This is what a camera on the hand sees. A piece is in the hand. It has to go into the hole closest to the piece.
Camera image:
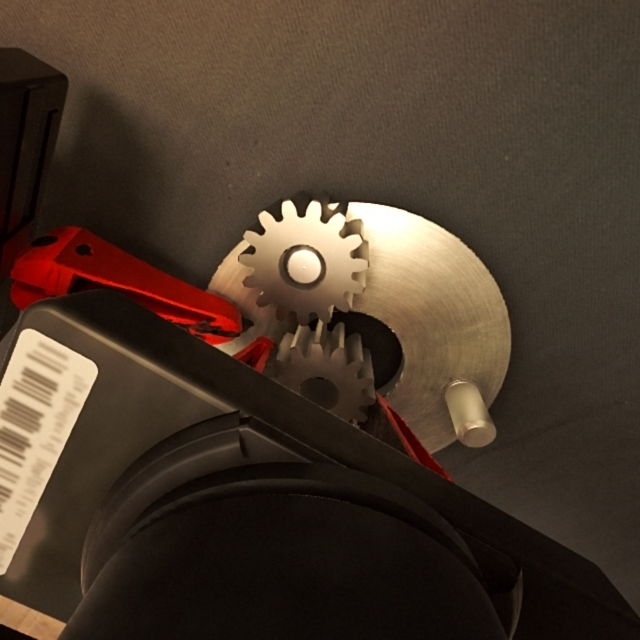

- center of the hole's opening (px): (346, 362)
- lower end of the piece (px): (322, 363)
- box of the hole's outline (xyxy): [291, 311, 403, 406]
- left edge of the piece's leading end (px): (275, 357)
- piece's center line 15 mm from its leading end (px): (320, 381)
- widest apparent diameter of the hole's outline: 113 px
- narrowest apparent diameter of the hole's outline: 94 px
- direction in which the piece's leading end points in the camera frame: [0.07, -0.34, 0.94]
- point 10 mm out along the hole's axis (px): (345, 375)
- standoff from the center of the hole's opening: 4.3 mm
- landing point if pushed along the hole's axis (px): (323, 358)
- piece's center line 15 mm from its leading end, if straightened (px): (318, 384)
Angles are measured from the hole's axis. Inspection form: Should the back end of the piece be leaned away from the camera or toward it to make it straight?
The back end should be leaned 7° away from the camera.
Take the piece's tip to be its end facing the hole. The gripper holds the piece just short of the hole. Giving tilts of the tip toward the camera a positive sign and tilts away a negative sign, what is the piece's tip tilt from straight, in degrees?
-7°
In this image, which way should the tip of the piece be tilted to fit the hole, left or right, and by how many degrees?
Right, 2 degrees
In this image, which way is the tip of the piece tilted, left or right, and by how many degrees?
Left, 2 degrees
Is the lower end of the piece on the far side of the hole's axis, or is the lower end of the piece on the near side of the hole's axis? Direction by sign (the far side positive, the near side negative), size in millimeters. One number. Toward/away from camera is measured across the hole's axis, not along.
-0.2
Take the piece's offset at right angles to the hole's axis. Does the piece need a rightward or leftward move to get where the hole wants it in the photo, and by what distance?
Rightward, 10.4 mm
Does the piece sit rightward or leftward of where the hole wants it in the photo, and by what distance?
Leftward, 10.4 mm
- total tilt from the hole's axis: 7°
